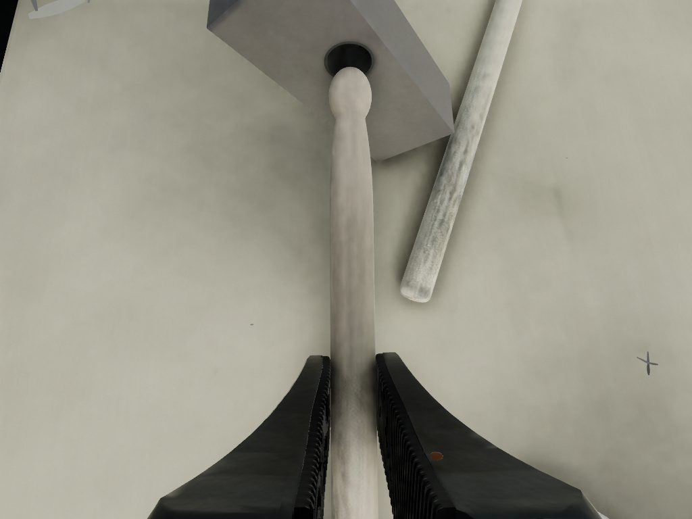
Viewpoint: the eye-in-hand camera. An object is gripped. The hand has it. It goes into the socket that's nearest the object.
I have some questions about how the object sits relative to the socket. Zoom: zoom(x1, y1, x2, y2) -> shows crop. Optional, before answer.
zoom(250, 10, 480, 240)
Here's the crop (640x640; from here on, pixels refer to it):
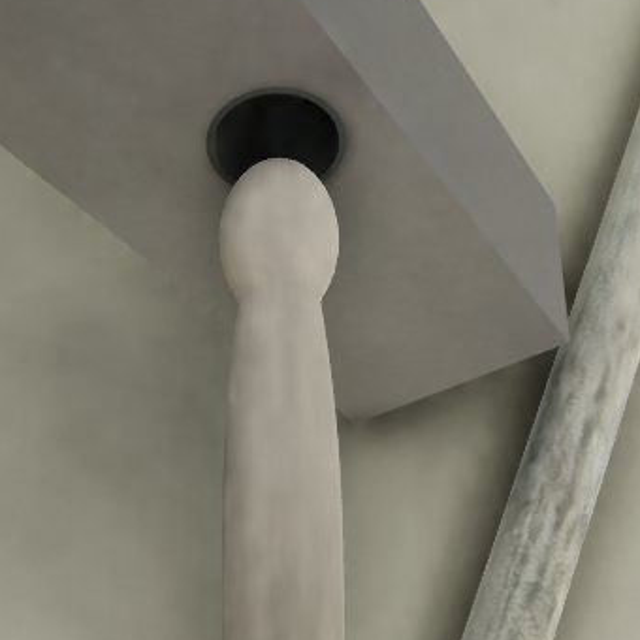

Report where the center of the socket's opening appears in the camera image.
[276, 145]

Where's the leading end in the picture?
[278, 165]

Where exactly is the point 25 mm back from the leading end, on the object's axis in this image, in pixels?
[280, 361]

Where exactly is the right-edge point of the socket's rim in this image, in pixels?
[339, 143]

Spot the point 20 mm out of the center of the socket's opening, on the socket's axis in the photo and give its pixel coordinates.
[279, 283]

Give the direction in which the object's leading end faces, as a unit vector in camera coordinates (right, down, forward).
[-0.01, -1.00, 0.09]

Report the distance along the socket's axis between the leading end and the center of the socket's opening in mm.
2.7 mm

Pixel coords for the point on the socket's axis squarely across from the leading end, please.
[276, 163]

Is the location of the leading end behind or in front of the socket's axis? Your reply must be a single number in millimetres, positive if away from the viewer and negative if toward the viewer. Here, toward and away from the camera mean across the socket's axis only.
0.4

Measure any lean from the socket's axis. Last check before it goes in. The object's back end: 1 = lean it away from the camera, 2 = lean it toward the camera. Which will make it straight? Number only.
2

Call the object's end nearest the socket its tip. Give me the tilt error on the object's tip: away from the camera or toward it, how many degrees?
Toward the camera, 11°
